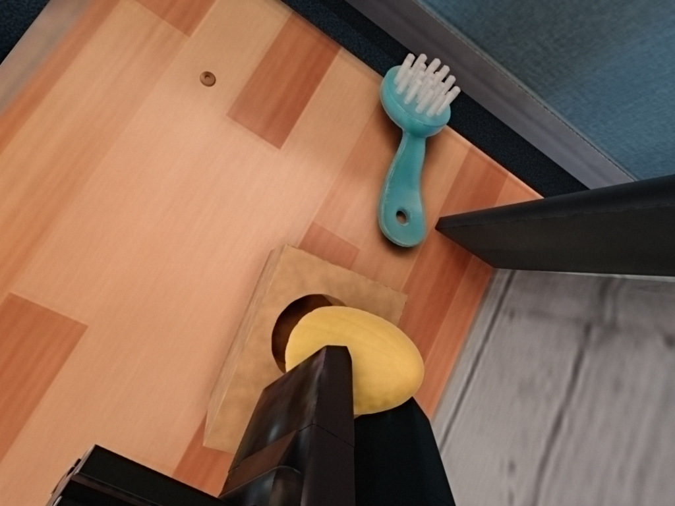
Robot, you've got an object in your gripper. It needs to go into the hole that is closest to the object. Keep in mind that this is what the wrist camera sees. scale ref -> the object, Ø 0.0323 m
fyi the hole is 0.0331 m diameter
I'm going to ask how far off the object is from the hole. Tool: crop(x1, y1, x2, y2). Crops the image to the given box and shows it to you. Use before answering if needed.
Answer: crop(230, 260, 470, 500)
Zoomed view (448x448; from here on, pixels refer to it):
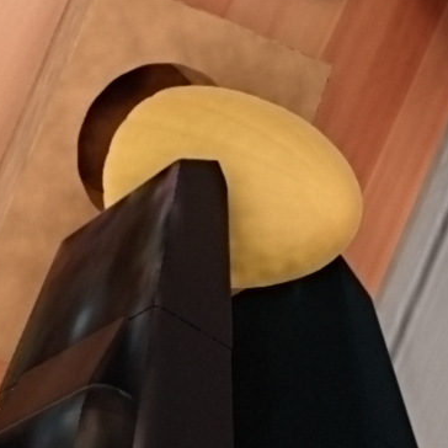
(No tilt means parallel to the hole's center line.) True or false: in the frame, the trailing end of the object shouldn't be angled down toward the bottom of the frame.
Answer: False
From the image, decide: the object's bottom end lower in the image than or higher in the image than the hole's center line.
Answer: lower
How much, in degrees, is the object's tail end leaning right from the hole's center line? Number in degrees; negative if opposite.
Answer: +11.5
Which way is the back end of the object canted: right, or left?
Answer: It's canted right.
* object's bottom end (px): (186, 176)
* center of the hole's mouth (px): (162, 147)
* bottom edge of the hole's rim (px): (162, 234)
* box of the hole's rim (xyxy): [77, 63, 241, 234]
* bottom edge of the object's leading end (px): (191, 271)
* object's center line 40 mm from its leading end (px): (333, 206)
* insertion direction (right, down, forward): [-0.30, 0.05, 0.95]
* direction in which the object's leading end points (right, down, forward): [-0.49, 0.16, 0.86]
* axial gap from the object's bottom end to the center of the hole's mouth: 10.9 mm
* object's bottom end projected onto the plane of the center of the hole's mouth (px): (171, 163)
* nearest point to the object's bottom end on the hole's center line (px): (177, 159)
